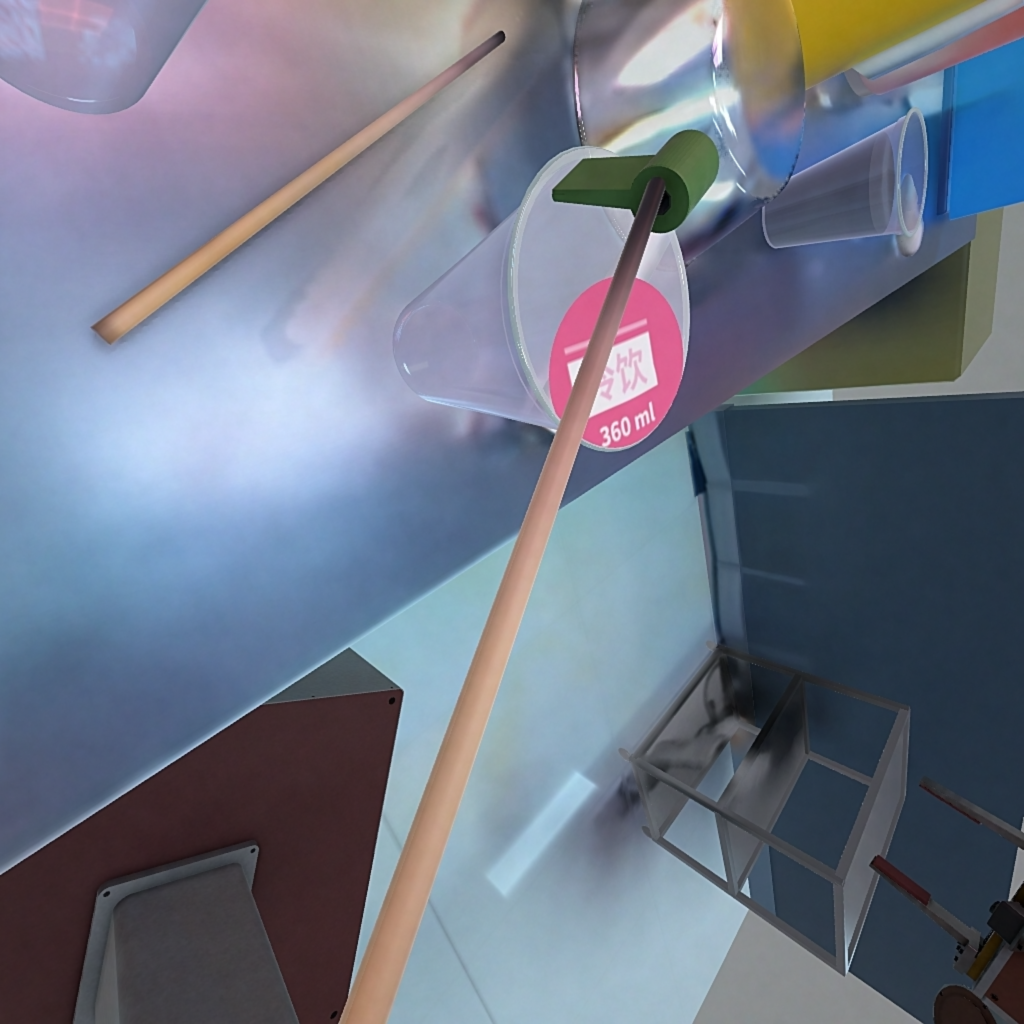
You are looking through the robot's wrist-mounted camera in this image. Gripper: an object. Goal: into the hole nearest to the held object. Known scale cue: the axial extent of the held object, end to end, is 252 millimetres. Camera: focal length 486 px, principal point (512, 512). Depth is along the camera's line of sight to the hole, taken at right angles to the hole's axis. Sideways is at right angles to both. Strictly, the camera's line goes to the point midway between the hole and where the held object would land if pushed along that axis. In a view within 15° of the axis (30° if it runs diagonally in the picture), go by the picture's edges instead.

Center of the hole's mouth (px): (658, 201)
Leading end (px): (656, 185)
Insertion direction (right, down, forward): [0.54, -0.76, 0.36]
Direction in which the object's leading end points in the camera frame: [0.33, -0.89, 0.32]
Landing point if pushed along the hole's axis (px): (659, 182)
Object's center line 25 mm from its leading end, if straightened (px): (611, 238)

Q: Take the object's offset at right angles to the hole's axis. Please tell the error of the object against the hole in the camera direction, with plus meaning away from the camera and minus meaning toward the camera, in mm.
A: -4 mm

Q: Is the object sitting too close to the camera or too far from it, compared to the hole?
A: Too close

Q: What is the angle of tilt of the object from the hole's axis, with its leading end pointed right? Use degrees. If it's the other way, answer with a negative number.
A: -15
